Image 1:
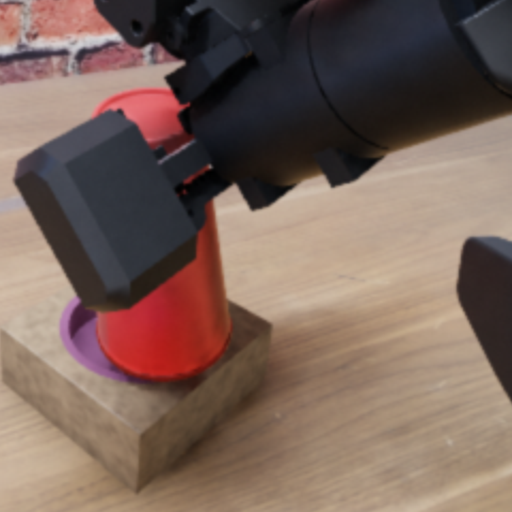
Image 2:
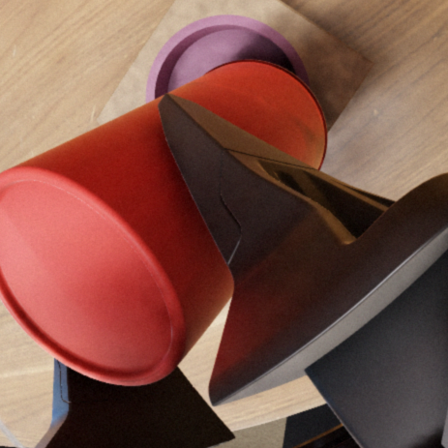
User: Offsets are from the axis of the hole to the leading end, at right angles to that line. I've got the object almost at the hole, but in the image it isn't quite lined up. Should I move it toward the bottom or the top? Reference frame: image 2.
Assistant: top
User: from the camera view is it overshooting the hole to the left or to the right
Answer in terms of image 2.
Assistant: to the right
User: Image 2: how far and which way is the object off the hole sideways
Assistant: 16 mm right
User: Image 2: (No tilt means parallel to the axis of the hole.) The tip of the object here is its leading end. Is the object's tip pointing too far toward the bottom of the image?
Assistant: No
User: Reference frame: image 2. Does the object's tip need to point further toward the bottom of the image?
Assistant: Yes
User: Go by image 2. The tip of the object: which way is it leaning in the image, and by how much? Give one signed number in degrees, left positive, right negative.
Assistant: -6°
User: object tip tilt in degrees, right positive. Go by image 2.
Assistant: 6
